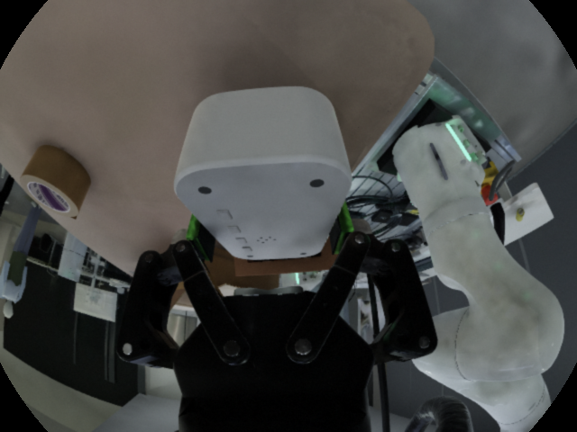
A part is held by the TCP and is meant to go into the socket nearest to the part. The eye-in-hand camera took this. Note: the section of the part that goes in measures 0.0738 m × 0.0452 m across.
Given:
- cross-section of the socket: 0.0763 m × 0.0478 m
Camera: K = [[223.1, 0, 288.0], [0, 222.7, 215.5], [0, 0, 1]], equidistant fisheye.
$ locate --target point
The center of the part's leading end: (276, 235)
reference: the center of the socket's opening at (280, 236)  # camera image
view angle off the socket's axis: 16.0 degrees
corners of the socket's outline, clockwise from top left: (243, 217), (316, 207), (321, 256), (247, 263)
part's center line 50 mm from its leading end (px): (272, 212)
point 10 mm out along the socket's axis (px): (277, 235)

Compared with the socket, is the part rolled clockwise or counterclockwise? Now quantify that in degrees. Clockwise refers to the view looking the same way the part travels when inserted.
clockwise, 0.7 degrees

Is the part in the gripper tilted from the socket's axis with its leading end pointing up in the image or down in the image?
down

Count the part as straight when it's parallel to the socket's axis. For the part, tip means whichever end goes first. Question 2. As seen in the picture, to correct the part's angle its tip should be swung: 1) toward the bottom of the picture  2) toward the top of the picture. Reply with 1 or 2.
2
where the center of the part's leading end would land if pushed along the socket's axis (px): (281, 236)

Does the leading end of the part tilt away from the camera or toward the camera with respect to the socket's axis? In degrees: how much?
away, 10.0 degrees
